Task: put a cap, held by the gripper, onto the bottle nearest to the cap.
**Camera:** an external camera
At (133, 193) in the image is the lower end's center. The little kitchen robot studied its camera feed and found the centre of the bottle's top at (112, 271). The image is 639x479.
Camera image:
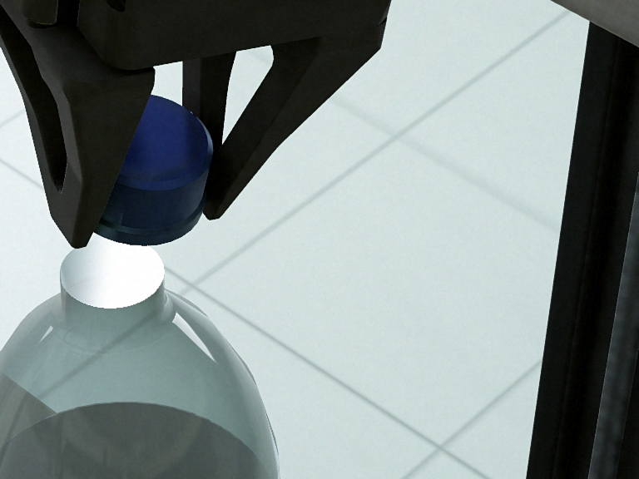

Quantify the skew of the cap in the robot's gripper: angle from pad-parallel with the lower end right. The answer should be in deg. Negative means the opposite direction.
1
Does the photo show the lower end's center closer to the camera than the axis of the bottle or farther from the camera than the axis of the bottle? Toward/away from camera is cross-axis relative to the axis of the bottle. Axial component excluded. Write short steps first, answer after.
Lower end at (133, 193), bottle at (112, 271)
Gap along the axis ≈ 16.6 mm
Pushed straight on, it lands at (134, 242)
Its miss has a component of 28.5 px farther from the camera
Scale that way ≈ 2.72 px/mm
Offset = 28.5 / 2.72 = 10.5 mm
Answer: Farther
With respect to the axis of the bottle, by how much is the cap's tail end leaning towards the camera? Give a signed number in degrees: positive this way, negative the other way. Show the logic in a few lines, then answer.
Lower end at (133, 193)
20 mm back along its center line: (146, 136)
If it were straight, that would be at (131, 132)
The difference has a component of 3.8 px closer to the camera
At about 2.67 px/mm, that's 3.8 / 2.67 = 1.4 mm
Its tail end leans asin(1.4 / 20) = 4° that way, so its lower end points farther from the camera
Answer: 4
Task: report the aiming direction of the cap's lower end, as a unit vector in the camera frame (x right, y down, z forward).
[-0.21, 0.68, 0.70]
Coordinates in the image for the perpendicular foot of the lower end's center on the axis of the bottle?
(110, 222)
